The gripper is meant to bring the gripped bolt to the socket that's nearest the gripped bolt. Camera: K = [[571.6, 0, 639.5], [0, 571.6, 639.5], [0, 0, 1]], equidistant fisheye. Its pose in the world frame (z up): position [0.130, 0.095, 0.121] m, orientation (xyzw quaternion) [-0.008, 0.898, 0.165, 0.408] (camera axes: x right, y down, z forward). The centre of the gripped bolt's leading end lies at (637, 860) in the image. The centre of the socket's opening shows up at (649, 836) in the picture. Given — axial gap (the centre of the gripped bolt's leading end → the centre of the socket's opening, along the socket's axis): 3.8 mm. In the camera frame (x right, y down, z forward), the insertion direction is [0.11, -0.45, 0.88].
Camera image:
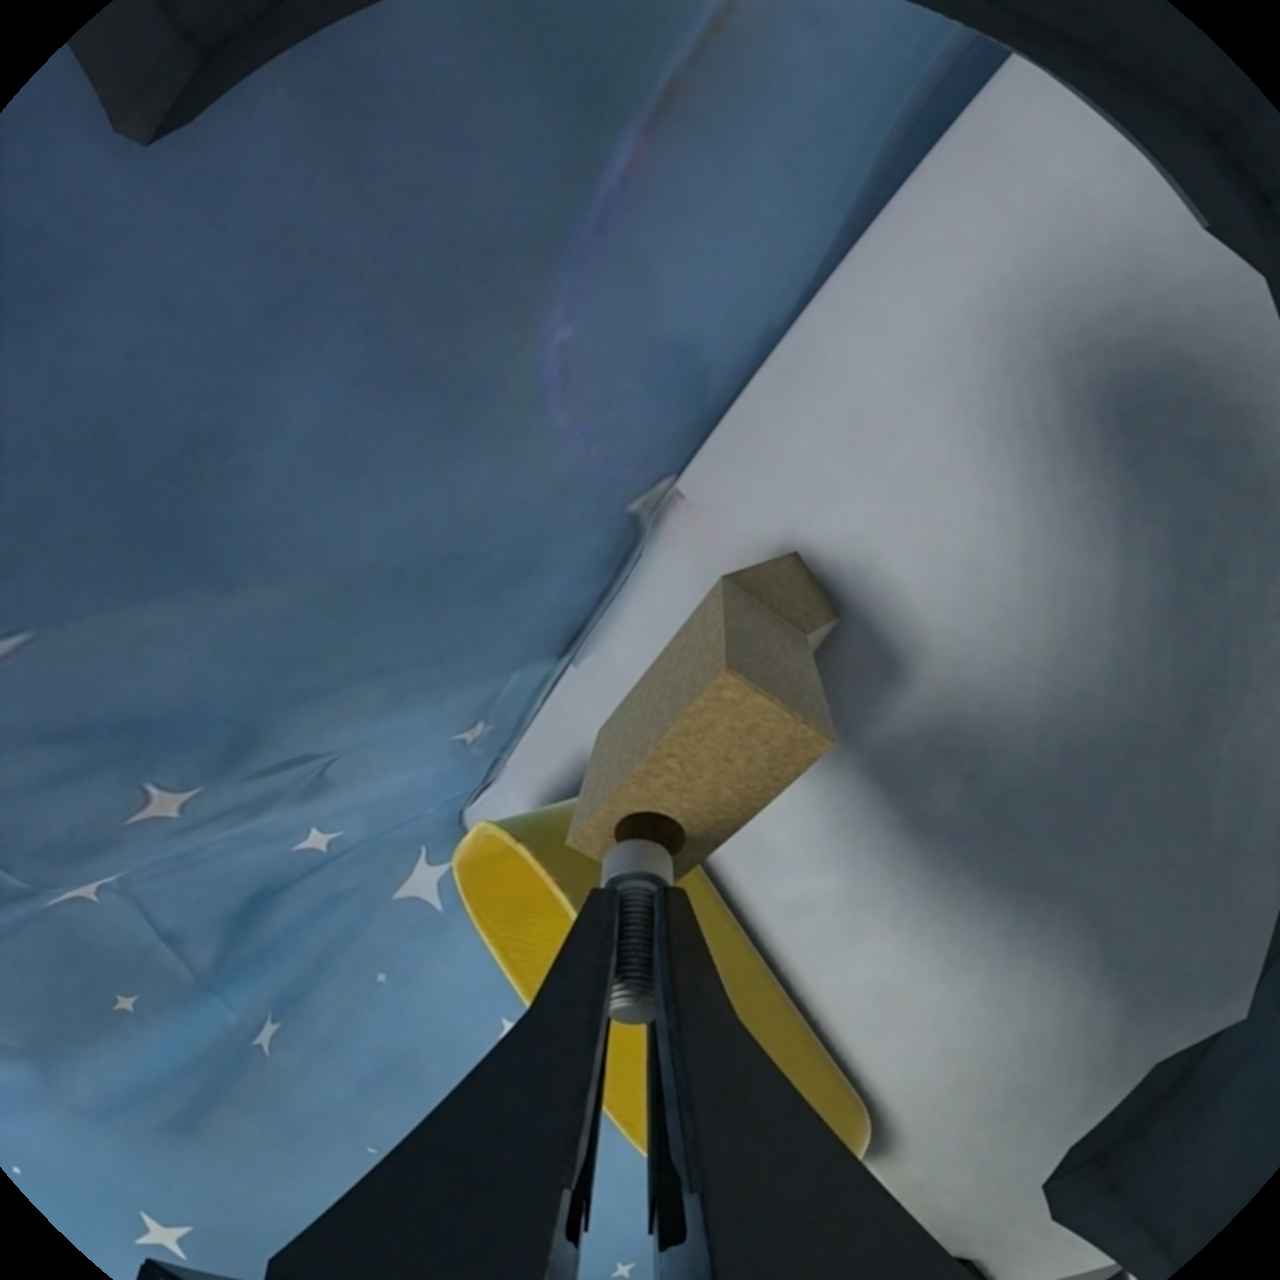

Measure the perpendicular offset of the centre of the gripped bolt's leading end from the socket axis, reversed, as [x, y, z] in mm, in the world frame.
[-2.0, -2.5, -1.2]
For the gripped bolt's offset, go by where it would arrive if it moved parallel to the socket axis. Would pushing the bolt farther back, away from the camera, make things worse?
Yes
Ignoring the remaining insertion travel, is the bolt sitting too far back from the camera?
Yes.
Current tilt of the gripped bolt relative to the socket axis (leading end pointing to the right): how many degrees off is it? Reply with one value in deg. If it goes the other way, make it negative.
-5
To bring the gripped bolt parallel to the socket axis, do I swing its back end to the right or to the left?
left
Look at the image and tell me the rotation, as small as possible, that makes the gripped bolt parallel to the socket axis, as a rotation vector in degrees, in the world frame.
[1, 5, 0]
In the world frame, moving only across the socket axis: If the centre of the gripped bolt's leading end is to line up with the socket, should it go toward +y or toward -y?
-y
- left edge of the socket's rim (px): (613, 831)
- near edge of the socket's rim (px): (653, 811)
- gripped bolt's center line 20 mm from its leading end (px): (634, 948)
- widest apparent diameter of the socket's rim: 73 px
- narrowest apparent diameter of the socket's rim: 49 px
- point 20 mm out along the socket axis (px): (637, 921)
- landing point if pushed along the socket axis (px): (640, 845)
